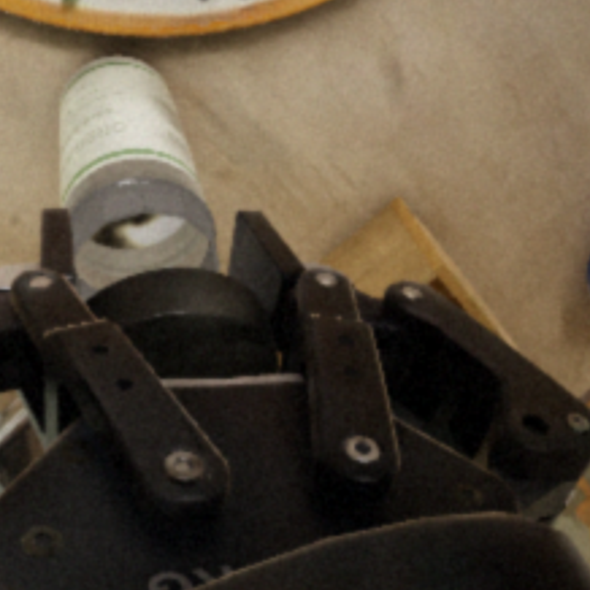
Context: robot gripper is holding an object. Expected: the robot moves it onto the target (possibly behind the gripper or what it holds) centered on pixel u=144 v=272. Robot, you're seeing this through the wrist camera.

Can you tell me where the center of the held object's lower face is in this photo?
x=166, y=343
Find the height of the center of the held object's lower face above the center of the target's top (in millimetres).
32 mm
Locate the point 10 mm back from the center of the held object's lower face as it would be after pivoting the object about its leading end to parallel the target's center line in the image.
x=172, y=374
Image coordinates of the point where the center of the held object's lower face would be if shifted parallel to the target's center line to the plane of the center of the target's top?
x=149, y=258
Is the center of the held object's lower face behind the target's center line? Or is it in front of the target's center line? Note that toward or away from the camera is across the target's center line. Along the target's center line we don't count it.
in front
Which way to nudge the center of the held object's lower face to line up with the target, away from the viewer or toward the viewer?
away
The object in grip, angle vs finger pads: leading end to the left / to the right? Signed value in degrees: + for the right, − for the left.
0
